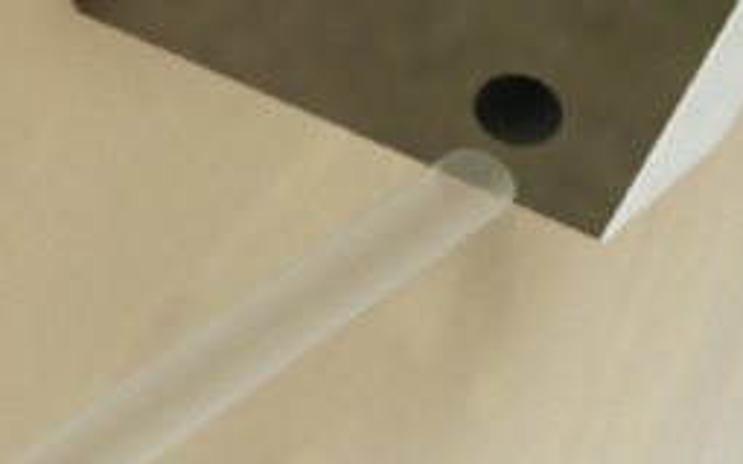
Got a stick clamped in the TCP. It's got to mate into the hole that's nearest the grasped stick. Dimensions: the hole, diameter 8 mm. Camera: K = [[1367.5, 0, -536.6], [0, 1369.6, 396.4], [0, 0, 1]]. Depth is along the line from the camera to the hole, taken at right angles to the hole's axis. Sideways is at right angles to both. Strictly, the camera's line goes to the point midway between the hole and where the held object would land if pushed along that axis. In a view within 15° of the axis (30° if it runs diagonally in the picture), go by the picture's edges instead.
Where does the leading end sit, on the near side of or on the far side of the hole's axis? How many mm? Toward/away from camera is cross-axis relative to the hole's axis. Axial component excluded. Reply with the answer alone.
near side, 0.1 mm

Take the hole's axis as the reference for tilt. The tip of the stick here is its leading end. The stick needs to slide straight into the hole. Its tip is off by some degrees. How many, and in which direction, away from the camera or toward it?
3 degrees, toward the camera.

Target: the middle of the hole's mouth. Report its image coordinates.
(517, 110)

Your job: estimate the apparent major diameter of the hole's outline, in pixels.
91 px

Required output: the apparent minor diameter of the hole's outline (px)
71 px

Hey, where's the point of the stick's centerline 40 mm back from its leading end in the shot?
(178, 390)

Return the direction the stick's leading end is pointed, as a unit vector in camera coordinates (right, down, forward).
[0.83, -0.51, 0.21]

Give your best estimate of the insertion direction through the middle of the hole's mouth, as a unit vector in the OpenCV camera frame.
[0.81, -0.53, 0.27]

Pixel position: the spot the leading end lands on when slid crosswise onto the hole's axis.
(450, 163)

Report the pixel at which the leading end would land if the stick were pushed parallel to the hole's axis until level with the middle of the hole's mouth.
(541, 129)

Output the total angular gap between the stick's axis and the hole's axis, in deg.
4°
